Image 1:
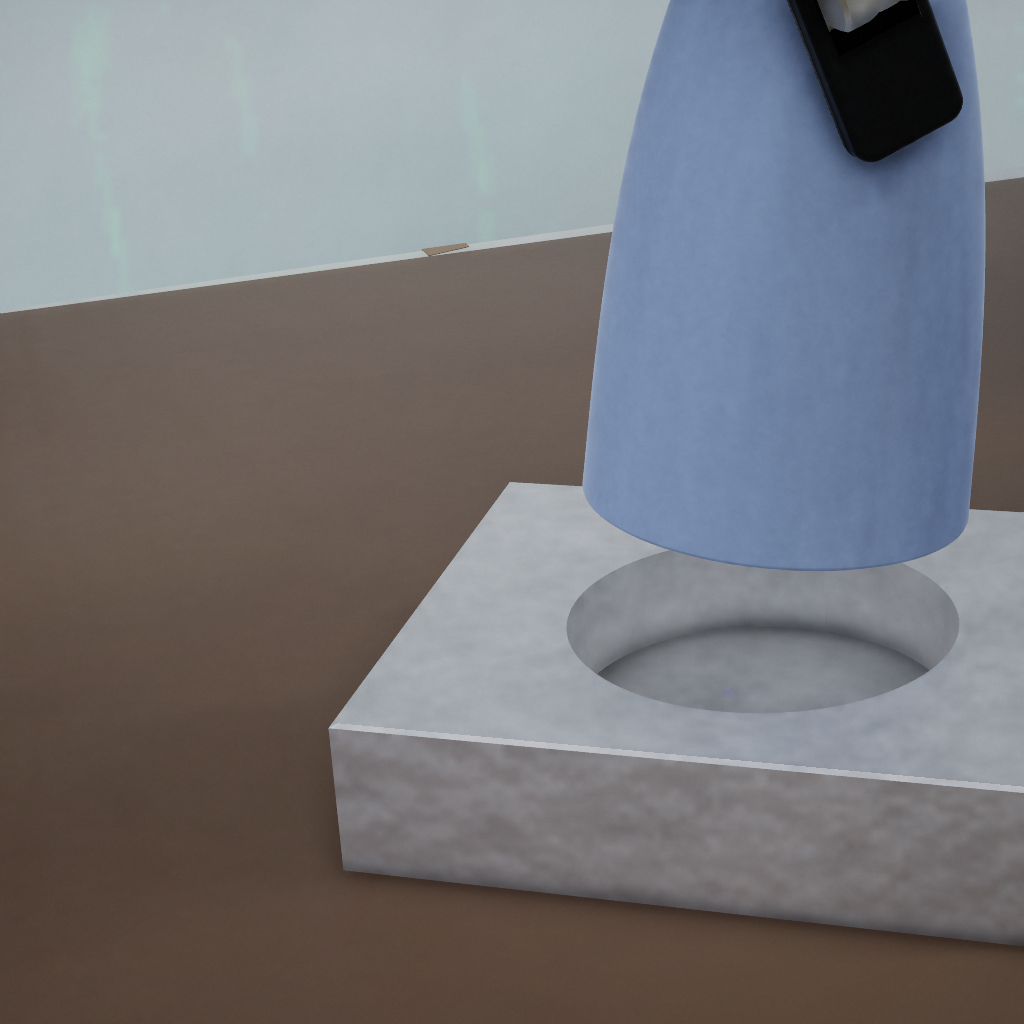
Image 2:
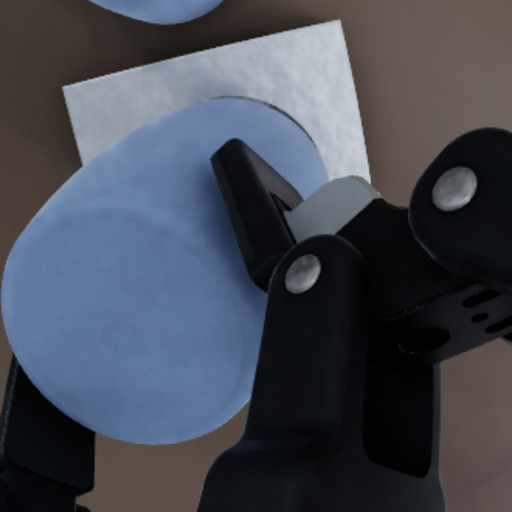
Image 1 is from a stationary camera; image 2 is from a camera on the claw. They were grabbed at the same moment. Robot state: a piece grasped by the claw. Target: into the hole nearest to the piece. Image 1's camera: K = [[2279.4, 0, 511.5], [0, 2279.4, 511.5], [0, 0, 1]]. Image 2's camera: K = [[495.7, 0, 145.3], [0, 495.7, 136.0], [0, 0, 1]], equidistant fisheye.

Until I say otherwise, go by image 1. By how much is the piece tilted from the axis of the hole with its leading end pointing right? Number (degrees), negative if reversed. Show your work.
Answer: Leading end at [773, 499]
50 mm back along its center line: [795, 259]
If it were straight, that would be at [770, 262]
The difference has a component of 25.9 px right
At about 5.17 px/mm, that's 25.9 / 5.17 = 5.0 mm
Its back end leans asin(5.0 / 50) = 6° that way, so its leading end points left
Answer: -6
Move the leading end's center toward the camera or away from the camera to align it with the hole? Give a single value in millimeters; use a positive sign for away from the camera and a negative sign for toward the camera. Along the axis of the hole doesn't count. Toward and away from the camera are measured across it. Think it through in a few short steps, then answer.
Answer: Image 1: leading end at [773, 499], hole at [761, 619]
Image 2: leading end at [227, 202], hole at [232, 190]
Let g be the gap along the axis, d the offset away from image 1's camera, and s the offset to the right in image 1
s ≈ 3.1 mm
In image 1 it looks 24.3 mm out along the axis: 0.9 g + 0.44 d = 24.3
In image 2 it looks -0.2 mm across the axis (right is positive): -0.77 d - 0.64 s = -0.2
Solving: g = 28.1 mm, d = -2.3 mm
Answer: +2.3
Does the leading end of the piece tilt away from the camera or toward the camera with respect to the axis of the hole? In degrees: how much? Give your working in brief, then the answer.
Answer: If it were straight, the piece would be seen about 67° from end-on
It's seen about 70° from end-on
Its back end leans 70 - 67 = 3° away from the camera, so its leading end points toward the camera
Answer: 3° toward
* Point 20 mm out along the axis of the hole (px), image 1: [759, 532]
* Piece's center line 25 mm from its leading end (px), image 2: [213, 220]
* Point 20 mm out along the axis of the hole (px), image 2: [227, 204]
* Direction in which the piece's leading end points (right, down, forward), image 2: [0.34, -0.11, 0.93]
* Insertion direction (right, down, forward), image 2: [0.26, -0.19, 0.95]
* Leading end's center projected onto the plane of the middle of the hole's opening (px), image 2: [233, 181]
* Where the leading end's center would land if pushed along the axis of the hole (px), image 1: [775, 623]
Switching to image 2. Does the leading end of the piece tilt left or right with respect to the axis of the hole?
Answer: Right
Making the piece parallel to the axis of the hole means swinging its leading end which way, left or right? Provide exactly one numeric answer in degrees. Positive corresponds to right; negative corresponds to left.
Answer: -6
